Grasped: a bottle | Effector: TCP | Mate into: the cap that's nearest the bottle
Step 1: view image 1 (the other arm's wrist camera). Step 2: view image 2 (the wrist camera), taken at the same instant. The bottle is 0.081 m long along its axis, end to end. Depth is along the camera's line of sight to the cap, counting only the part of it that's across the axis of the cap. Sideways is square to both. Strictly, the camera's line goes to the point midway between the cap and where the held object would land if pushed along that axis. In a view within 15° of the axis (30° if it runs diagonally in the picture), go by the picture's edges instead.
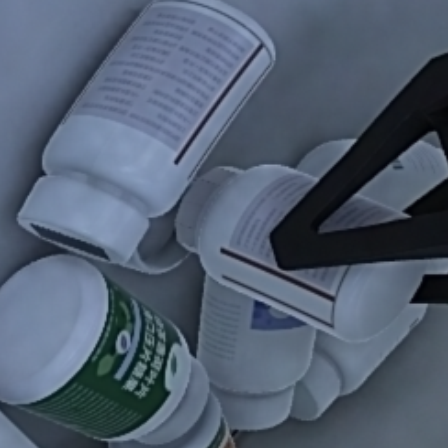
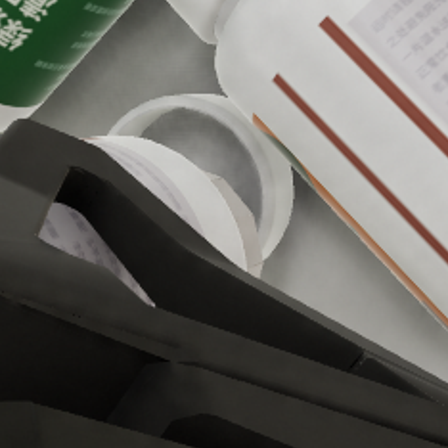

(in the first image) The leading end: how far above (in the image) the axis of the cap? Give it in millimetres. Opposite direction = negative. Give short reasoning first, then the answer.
Leading end at x=209, y=208, cap at x=172, y=223
Gap along the axis ≈ 9.3 mm
Pushed straight in, it lands at x=190, y=203
Its miss has a component of 23.8 px toward the top of the picture
Scale that way ≈ 2.7 px/mm
Offset = 23.8 / 2.7 = 8.8 mm
Final answer: 8.8
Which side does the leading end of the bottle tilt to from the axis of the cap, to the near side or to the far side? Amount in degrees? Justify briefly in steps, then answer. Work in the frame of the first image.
If it were straight, the bottle would be seen about 52° from end-on
It's seen about 53° from end-on
Its rear end leans 53 - 52 = 1° to the far side, so its leading end points to the near side
Final answer: near side, 1°
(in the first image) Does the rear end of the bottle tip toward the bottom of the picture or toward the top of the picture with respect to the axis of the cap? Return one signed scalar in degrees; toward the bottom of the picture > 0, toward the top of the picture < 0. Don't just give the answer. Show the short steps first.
Leading end at x=209, y=208
50 mm back along its center line: x=318, y=251
If it were straight, that would be at x=323, y=238
The difference has a component of 14.1 px toward the bottom of the picture
At about 2.89 px/mm, that's 14.1 / 2.89 = 4.9 mm
Its rear end leans asin(4.9 / 50) = 6° that way, so its leading end points toward the top of the picture
Final answer: 6
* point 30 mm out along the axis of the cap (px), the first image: x=236, y=239
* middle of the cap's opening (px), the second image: x=176, y=197
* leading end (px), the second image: x=181, y=253
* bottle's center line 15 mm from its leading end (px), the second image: x=139, y=265
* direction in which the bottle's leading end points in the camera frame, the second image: [0.55, -0.16, 0.82]
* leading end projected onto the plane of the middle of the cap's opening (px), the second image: x=200, y=244
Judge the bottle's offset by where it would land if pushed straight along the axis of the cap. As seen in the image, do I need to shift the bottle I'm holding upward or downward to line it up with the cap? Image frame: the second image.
upward
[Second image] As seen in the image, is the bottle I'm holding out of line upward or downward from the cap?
downward
